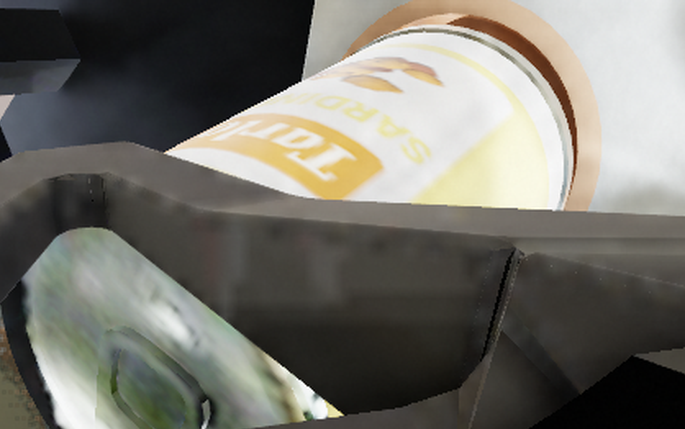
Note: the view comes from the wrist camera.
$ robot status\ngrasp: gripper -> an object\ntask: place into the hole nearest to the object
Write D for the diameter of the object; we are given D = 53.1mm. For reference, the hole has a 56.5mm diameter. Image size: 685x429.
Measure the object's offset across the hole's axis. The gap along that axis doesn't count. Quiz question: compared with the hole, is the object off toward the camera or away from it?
Toward it
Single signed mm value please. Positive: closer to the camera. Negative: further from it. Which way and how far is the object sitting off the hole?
4
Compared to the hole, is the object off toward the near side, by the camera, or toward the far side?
Toward the near side, 4 mm.
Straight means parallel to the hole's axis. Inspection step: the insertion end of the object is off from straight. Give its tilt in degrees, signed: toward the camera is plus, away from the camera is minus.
-3°
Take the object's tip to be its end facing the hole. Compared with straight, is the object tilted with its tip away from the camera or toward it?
It's tilted with its tip away from the camera.
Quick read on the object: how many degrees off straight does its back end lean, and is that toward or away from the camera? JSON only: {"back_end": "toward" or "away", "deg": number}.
{"back_end": "toward", "deg": 3}
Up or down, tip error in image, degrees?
Up 11°
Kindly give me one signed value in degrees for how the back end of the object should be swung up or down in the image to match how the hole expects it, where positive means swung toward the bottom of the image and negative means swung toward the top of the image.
-11°
